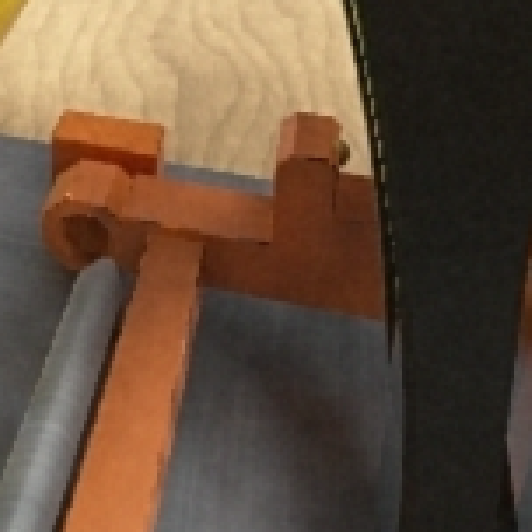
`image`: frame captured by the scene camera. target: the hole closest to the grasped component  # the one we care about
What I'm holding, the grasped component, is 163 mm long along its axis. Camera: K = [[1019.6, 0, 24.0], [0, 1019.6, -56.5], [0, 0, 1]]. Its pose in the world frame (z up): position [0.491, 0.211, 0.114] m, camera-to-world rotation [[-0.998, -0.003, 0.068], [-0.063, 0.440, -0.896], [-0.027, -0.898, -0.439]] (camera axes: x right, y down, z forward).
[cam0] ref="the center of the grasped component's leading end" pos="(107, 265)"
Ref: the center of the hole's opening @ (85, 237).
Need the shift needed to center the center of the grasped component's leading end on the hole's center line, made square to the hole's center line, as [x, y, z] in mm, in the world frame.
[4.7, -1.1, -2.8]
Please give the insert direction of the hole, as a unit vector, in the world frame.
[-0.24, -0.97, 0.00]
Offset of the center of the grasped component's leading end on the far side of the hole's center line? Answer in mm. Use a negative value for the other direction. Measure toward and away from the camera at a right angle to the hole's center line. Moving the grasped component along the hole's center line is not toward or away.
-4
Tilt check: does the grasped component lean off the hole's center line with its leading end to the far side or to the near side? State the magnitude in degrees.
12.1 deg to the far side
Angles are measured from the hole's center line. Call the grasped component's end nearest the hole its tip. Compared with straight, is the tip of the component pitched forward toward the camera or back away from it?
The tip is pitched back away from the camera.
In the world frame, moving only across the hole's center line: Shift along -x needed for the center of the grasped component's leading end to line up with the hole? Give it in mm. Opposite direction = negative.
-5
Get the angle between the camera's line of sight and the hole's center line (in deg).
44.1
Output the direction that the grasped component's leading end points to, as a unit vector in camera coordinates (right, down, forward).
[0.25, -0.24, 0.94]
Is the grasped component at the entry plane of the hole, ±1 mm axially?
No
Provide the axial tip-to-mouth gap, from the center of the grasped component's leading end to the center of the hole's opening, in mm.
7
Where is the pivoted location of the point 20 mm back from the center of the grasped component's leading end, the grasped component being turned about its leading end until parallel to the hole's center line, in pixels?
(67, 385)
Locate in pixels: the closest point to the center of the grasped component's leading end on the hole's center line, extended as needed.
(71, 274)
